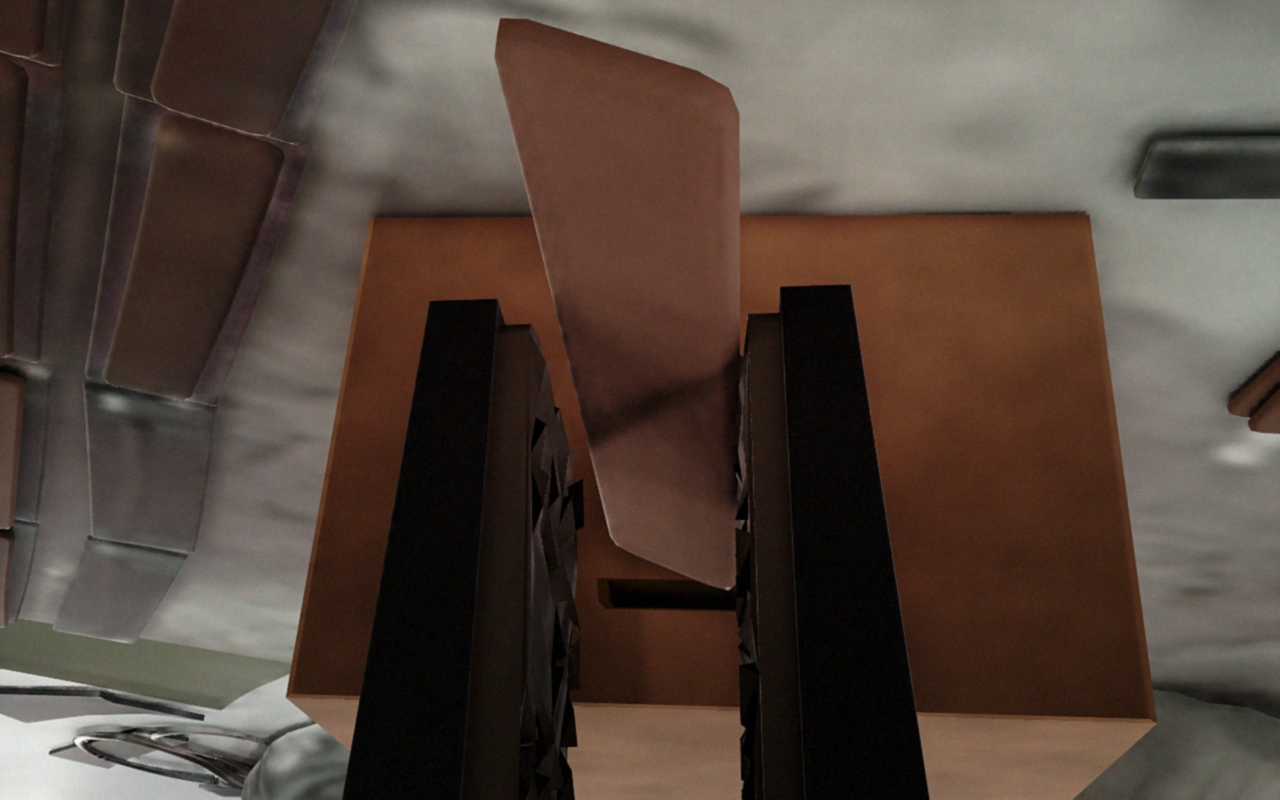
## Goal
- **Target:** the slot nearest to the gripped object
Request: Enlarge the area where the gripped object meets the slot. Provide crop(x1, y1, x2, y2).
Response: crop(530, 320, 900, 690)
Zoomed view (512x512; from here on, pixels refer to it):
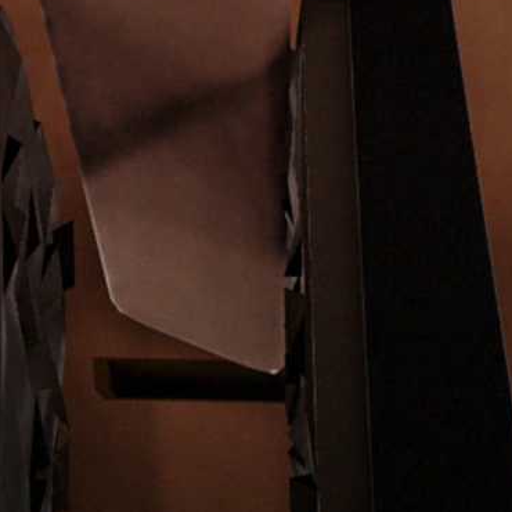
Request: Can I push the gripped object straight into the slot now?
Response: Not yet. Turn the gripped object 22 degrees counterclockwise, as seen from its tail end. Then slide it straight in.
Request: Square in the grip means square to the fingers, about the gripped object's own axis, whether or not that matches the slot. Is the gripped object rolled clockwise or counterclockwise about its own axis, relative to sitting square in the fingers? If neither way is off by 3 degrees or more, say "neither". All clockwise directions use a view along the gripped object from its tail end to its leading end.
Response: clockwise
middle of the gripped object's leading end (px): [198, 342]
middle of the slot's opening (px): [206, 380]
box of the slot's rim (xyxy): [106, 360, 306, 400]
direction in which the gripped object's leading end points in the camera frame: [0.07, 0.46, 0.88]
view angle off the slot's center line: 19 degrees
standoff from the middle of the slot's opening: 9 mm
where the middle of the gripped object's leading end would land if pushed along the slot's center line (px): [205, 387]
